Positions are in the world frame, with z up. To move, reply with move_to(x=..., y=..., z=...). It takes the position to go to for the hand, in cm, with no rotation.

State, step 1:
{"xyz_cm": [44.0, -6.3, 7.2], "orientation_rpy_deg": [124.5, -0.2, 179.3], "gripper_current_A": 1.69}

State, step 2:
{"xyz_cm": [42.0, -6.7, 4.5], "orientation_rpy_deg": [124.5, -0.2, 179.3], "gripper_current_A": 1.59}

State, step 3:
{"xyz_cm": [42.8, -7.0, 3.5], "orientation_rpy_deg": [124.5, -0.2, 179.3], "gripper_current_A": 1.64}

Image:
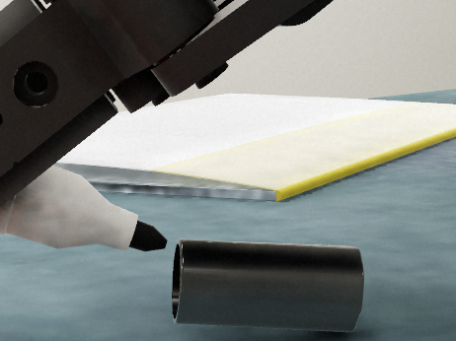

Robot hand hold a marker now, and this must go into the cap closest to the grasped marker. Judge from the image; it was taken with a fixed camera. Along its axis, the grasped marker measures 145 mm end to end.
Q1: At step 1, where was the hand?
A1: [44.0, -6.3, 7.2]
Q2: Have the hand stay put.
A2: move_to(x=42.8, y=-7.0, z=3.5)
